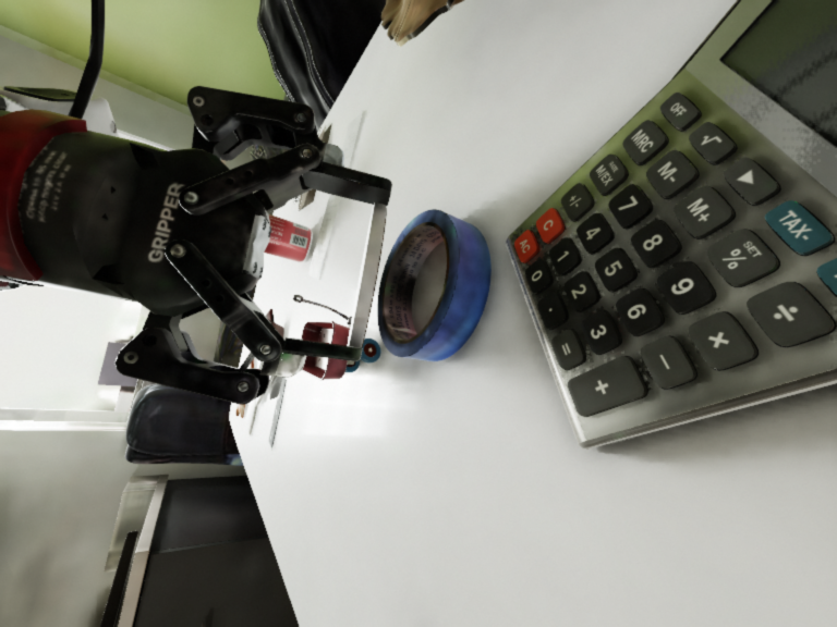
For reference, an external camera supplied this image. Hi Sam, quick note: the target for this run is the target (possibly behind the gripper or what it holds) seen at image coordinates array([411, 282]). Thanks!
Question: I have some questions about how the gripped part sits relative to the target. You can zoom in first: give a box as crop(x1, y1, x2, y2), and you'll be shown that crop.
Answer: crop(250, 140, 560, 450)
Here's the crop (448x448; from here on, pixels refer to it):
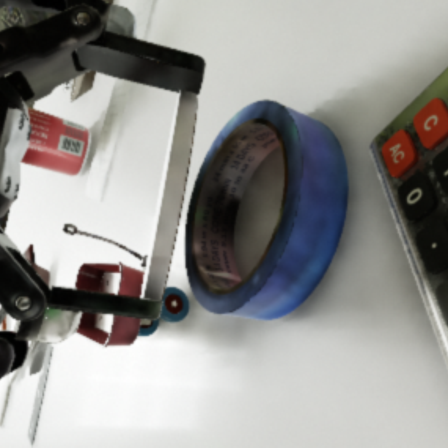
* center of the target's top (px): (233, 205)
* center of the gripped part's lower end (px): (175, 207)
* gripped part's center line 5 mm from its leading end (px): (164, 204)
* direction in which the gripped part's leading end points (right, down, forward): [0.96, 0.18, 0.20]
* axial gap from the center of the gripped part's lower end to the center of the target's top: 21 mm
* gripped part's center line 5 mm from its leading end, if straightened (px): (165, 204)
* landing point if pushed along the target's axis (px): (214, 217)
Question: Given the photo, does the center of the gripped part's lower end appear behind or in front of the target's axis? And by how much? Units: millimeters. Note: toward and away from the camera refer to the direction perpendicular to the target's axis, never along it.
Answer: behind, 14 mm
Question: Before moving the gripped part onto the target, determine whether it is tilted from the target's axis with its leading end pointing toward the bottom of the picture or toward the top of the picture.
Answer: up
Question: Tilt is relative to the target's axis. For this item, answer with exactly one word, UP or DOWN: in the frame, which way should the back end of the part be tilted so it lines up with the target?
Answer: UP
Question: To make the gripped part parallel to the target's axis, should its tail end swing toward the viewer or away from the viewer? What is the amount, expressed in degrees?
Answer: toward, 20°
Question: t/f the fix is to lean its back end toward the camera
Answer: true
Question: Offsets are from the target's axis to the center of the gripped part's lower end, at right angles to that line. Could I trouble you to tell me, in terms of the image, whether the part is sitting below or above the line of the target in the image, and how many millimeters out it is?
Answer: Below, 8 mm
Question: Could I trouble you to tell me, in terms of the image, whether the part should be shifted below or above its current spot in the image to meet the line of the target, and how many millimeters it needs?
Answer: Above, 8 mm
